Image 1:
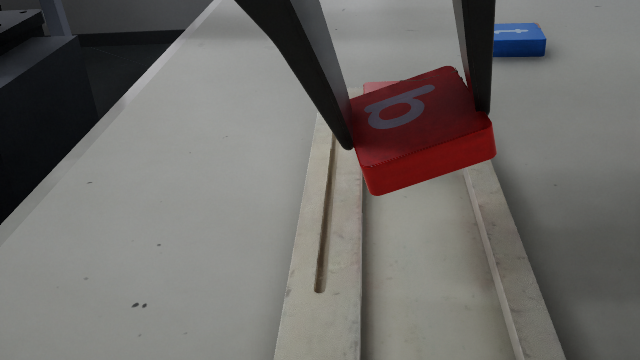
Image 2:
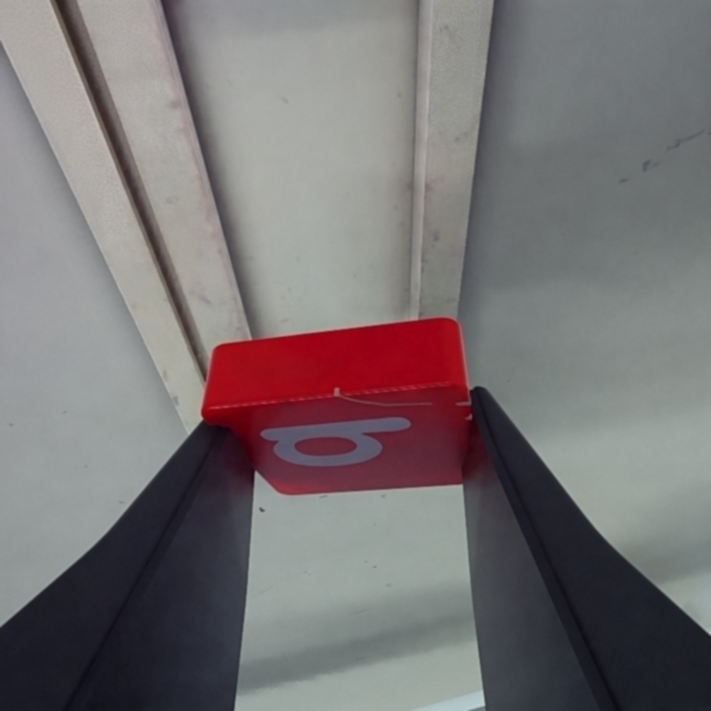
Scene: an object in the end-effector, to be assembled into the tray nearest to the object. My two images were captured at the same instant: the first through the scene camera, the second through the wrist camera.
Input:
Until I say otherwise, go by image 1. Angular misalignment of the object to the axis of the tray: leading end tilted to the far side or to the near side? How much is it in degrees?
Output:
far side, 12°

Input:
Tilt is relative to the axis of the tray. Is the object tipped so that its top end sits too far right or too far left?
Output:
left

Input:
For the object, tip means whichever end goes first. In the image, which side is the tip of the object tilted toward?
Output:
Right

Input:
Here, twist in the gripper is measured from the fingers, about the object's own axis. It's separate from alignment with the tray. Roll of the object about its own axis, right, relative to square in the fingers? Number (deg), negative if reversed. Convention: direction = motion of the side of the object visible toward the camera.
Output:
9

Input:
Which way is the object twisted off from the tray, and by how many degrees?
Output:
Counterclockwise, 10°

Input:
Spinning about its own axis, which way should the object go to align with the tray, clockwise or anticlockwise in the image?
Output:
It should go clockwise.

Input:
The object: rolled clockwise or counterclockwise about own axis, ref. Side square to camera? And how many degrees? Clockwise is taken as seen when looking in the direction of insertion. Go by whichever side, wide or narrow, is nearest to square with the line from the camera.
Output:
counterclockwise, 6°
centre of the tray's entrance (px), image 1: [423, 234]
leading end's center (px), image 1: [417, 141]
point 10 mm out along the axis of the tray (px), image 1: [423, 203]
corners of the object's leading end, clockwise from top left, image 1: [348, 128], [457, 91], [500, 157], [371, 199]
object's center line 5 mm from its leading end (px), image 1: [413, 126]
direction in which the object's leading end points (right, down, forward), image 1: [0.30, 0.74, 0.60]
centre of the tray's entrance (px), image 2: [330, 275]
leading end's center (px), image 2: [354, 392]
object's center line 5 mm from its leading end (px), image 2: [354, 424]
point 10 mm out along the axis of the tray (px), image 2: [341, 310]
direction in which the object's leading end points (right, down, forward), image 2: [0.00, -0.84, 0.55]
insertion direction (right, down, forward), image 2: [-0.22, -0.69, 0.69]
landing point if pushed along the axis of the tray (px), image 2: [320, 276]
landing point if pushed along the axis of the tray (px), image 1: [416, 234]

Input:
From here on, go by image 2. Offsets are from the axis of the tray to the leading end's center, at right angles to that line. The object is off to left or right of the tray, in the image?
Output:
Left
